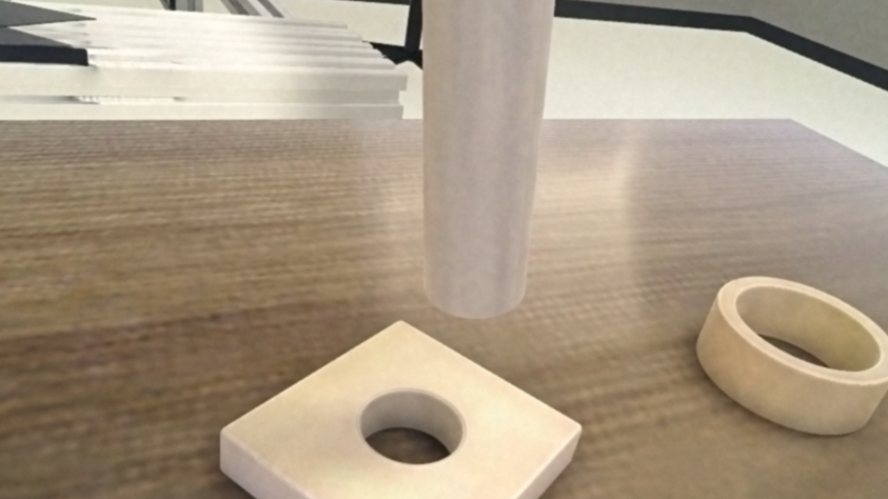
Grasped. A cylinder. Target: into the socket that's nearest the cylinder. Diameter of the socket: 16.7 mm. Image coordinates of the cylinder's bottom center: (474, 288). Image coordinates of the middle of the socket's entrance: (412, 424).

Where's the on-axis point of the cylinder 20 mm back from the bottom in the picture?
(481, 165)

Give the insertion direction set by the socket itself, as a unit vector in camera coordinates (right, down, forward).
[-0.18, 0.83, 0.53]

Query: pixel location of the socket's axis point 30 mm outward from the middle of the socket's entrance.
(440, 274)

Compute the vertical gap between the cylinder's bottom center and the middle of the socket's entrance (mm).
29.0

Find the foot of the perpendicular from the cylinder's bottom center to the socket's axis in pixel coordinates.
(438, 280)

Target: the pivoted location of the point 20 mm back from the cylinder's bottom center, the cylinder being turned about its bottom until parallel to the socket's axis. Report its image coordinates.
(501, 162)

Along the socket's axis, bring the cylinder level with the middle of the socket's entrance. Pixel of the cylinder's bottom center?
(442, 431)

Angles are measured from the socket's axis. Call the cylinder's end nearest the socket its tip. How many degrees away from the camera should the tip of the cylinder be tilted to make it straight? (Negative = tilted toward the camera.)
-6°

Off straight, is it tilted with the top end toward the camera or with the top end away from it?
Top toward

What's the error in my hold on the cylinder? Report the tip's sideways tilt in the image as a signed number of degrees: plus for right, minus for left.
7°

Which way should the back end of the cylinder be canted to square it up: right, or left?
It should be canted right.

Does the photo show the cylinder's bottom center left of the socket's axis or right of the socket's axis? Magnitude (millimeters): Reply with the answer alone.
5.3 mm right

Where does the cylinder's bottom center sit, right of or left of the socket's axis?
right
